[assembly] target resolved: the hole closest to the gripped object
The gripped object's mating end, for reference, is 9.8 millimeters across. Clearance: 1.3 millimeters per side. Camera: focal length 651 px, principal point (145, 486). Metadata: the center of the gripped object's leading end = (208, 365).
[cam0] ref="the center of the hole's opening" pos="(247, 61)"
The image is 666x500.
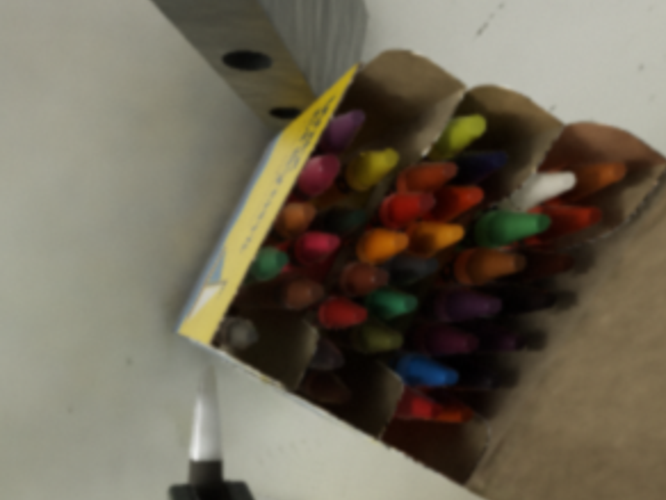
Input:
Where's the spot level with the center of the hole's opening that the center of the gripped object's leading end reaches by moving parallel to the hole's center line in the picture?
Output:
(248, 53)
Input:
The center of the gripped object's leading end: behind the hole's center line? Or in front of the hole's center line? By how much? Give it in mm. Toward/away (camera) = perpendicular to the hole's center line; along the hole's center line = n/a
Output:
5.1 mm in front
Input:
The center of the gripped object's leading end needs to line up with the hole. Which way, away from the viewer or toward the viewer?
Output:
Away
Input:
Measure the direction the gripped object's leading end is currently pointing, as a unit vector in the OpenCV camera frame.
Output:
[0.00, -0.99, -0.14]
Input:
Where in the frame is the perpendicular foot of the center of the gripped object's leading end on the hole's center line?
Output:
(208, 363)
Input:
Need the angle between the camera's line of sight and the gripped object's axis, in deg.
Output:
87.6
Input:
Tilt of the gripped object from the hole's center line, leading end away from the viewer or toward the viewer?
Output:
Away
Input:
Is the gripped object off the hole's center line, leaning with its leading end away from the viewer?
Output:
Yes
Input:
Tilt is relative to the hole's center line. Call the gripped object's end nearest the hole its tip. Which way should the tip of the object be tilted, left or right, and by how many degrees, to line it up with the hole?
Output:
Right, 6.5 degrees
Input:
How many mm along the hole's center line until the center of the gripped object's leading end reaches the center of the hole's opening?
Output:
72.5 mm
